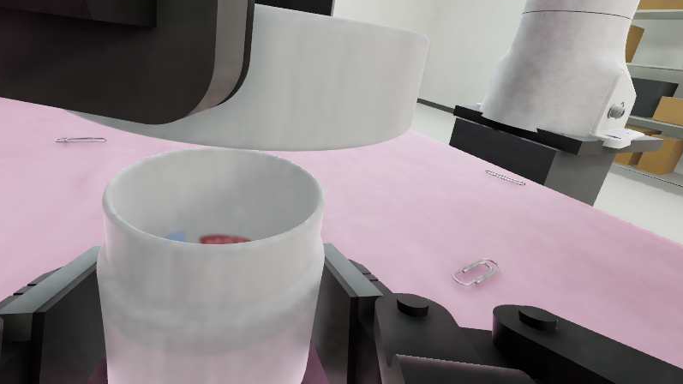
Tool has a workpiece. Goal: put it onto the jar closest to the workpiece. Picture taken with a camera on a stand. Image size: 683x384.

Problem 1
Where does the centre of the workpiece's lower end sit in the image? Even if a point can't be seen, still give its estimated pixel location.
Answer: [247, 96]
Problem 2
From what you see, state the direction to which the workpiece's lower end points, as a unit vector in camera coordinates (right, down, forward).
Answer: [-0.14, 0.95, 0.28]
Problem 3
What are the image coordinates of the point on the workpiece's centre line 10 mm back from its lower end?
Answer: [252, 36]
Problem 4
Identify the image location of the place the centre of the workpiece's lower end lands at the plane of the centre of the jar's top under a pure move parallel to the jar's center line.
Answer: [239, 207]
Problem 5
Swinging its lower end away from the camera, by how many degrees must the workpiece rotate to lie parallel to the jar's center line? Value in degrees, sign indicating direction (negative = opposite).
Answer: 0
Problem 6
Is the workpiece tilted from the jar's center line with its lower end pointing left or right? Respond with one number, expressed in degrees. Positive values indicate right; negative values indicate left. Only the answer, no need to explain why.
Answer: -1
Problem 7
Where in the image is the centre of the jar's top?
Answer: [222, 182]
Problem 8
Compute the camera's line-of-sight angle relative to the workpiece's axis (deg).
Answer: 79 degrees
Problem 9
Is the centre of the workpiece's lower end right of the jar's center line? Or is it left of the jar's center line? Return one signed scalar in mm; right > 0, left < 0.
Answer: 3.7
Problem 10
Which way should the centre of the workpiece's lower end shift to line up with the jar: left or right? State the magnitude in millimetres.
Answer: Left, 3.7 mm
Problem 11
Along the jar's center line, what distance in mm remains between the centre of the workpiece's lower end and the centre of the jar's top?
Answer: 21.5 mm
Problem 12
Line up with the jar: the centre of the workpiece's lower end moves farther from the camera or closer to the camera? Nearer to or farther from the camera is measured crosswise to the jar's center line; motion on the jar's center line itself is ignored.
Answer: Farther
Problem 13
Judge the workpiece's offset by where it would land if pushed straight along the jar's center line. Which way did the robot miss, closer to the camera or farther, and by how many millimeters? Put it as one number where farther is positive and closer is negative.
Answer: -10.6 mm
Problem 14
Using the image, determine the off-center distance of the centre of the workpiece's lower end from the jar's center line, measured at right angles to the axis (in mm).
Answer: 11.2 mm
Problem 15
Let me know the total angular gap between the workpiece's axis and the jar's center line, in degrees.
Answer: 1 degree
